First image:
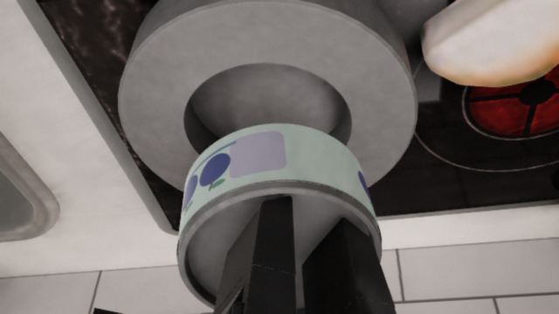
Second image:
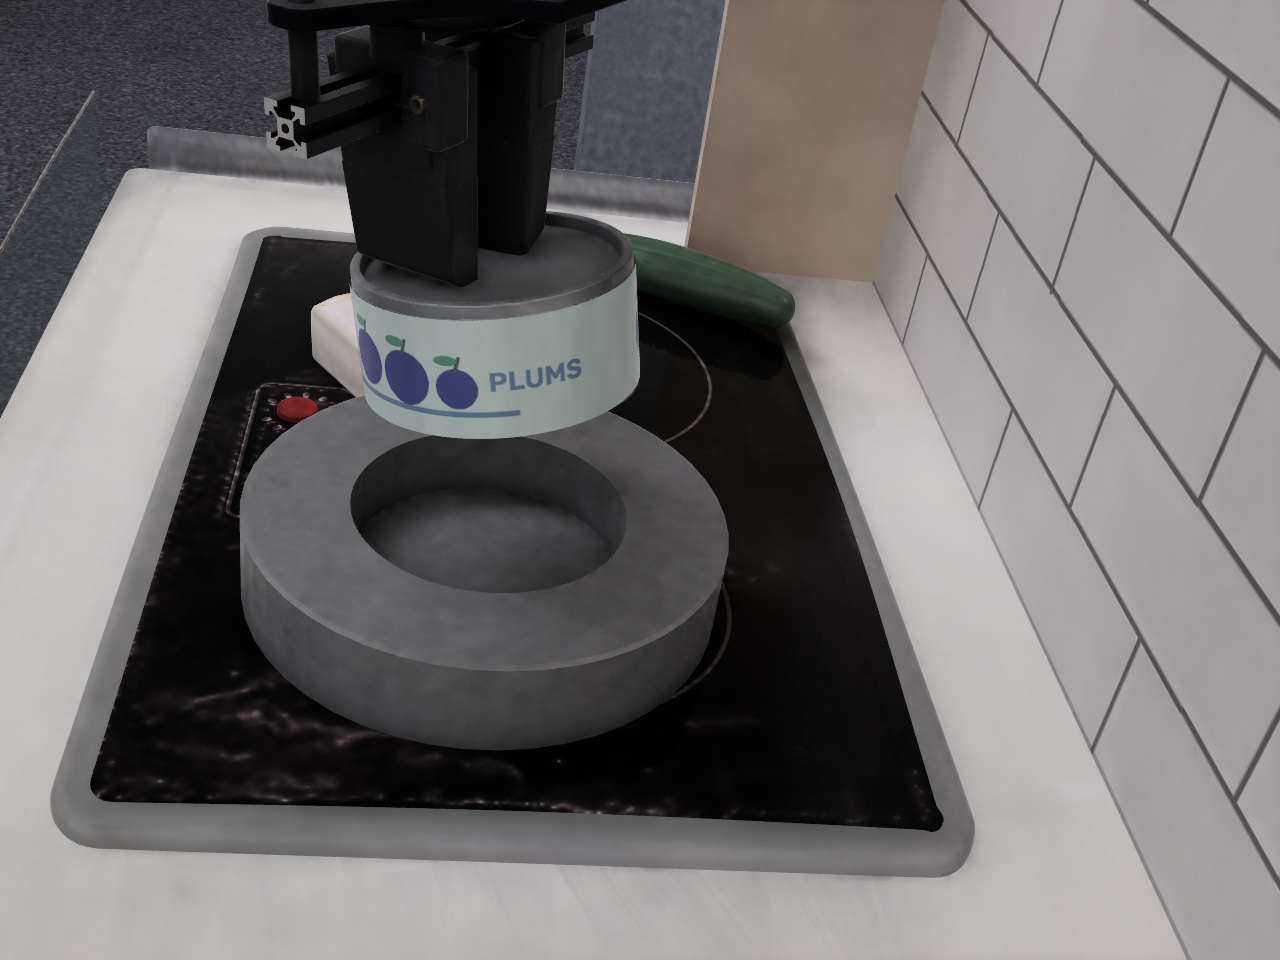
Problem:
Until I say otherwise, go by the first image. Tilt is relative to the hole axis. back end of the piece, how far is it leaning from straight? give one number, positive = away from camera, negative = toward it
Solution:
-10.6°
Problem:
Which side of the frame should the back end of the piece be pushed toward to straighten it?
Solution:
Left
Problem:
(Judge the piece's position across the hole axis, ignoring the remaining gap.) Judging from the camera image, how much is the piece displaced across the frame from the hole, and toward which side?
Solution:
4 mm toward the right
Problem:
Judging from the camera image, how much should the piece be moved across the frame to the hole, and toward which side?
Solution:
4 mm toward the left
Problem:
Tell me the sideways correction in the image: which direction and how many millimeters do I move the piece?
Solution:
Left, 4 mm
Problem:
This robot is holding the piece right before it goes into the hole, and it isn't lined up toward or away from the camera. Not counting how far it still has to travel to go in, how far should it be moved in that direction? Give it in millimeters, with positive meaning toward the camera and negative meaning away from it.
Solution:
-1 mm
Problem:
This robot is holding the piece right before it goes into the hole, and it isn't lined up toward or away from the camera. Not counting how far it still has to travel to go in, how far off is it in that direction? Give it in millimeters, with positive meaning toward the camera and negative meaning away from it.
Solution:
+1 mm
